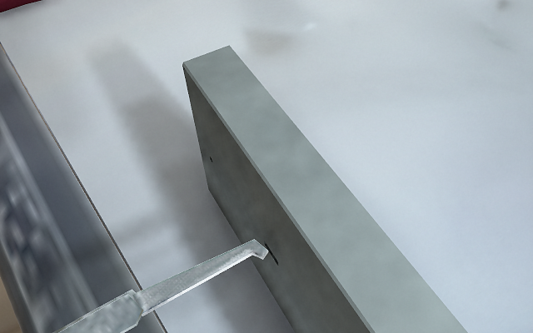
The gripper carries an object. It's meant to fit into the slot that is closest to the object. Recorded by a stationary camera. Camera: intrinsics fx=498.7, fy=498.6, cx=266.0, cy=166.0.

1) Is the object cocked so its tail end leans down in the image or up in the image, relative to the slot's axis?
Down
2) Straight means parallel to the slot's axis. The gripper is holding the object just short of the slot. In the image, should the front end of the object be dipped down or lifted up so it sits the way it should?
down
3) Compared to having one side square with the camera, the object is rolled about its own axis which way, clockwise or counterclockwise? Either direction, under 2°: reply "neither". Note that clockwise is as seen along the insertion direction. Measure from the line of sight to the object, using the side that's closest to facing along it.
Counterclockwise
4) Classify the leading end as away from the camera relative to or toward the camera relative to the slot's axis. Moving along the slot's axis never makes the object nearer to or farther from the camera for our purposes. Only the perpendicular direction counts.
Toward
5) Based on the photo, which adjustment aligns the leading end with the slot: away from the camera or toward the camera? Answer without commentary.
Away
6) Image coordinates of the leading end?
(264, 245)
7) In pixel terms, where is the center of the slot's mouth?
(271, 253)
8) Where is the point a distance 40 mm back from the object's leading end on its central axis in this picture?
(126, 320)
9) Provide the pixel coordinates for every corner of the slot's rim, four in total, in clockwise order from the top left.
(263, 239), (278, 262), (278, 266), (264, 244)
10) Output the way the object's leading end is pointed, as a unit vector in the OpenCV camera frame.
[0.86, -0.43, 0.28]
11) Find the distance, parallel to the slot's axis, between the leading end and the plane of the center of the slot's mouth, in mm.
2.3 mm
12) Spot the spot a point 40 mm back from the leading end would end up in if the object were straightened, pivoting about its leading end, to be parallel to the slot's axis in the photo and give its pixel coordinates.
(124, 316)
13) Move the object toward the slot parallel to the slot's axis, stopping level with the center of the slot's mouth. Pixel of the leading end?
(271, 241)
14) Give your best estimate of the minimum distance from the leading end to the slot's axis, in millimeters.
7.6 mm
